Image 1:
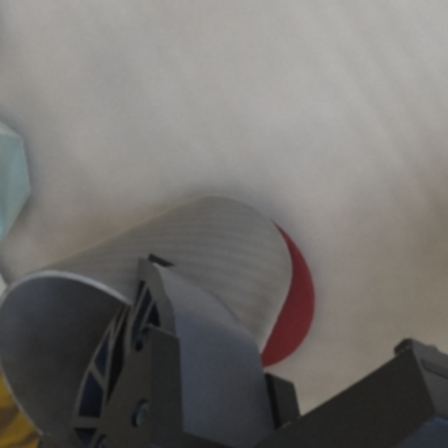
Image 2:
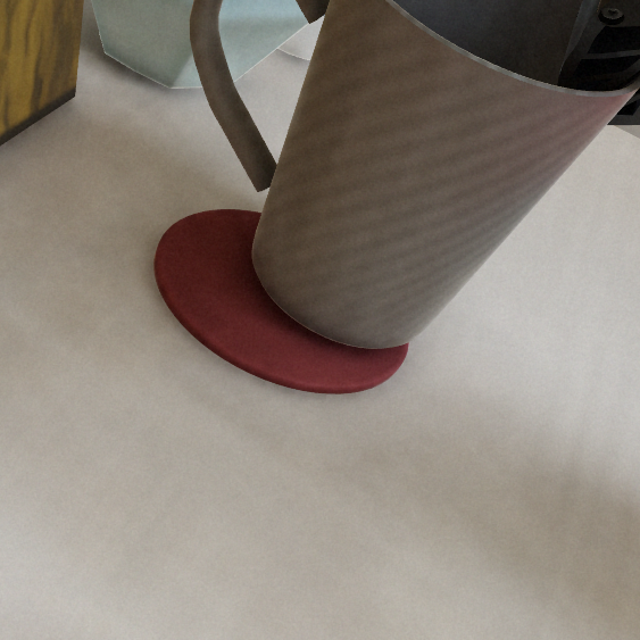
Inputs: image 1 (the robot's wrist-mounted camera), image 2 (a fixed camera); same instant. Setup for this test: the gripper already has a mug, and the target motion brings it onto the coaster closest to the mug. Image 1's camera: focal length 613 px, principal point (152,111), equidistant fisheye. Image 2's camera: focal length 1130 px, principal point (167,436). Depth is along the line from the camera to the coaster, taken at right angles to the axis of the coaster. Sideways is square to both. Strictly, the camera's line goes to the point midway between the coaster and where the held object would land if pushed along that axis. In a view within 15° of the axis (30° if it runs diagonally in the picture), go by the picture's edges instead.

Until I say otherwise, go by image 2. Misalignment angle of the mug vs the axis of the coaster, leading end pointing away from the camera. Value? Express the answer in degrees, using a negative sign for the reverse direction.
3.1

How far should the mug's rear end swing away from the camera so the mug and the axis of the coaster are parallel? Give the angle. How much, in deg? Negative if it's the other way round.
3.1

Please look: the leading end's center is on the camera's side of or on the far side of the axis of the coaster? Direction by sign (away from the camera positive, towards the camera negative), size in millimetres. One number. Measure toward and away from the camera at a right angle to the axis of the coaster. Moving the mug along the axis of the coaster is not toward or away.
13

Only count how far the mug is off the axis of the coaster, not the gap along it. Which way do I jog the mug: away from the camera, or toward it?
toward

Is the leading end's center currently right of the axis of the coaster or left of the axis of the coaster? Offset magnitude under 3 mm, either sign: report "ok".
Right

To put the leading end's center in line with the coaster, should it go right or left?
Left

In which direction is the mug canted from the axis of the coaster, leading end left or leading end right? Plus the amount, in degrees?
Left, 0.9 degrees
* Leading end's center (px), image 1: (226,258)
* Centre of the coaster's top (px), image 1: (223,290)
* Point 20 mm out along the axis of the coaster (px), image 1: (202,309)
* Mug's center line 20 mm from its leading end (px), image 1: (206,278)
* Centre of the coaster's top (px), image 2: (285,291)
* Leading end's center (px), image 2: (339,283)
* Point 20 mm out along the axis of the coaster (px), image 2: (309,242)
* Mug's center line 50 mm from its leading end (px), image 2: (406,161)
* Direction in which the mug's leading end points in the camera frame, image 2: [-0.30, 0.64, 0.71]
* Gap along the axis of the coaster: 4 mm
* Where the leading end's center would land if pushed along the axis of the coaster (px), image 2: (334,292)
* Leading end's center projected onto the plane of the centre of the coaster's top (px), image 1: (230,255)
